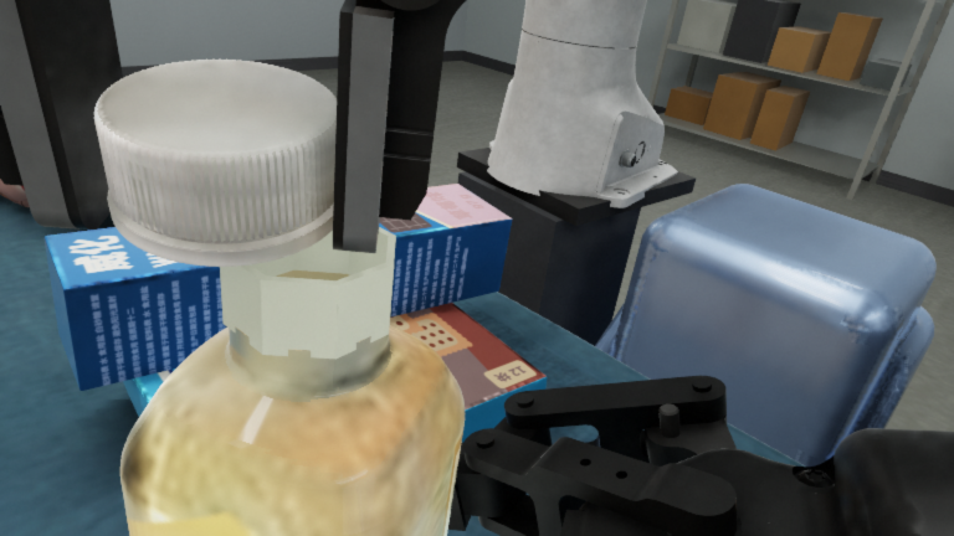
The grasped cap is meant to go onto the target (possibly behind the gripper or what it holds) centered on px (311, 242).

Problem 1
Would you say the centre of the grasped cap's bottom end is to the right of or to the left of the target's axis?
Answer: Left
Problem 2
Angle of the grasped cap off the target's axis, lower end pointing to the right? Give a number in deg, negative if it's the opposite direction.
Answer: 2
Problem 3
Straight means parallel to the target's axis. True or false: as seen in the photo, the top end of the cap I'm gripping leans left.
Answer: True
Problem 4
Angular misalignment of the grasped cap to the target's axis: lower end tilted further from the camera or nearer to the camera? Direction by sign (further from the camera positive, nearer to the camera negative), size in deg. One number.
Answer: 10
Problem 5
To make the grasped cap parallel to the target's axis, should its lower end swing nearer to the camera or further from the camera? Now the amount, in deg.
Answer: Nearer, 10°
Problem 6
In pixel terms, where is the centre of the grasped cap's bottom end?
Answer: (234, 200)
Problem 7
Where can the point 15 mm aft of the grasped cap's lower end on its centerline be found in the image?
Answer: (225, 118)
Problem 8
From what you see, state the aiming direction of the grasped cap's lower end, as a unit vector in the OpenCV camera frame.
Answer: [-0.14, 0.78, 0.60]
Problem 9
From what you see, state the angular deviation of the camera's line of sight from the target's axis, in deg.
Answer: 64°
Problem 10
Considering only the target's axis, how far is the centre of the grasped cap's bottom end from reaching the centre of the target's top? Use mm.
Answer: 7.4 mm
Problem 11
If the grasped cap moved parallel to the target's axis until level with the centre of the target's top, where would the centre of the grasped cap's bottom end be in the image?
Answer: (236, 239)
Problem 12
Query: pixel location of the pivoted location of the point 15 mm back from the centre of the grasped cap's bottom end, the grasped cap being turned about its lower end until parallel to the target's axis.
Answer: (230, 112)
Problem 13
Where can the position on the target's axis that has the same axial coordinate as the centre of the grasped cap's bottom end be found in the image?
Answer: (312, 204)
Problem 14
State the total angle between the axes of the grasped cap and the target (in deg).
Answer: 10°
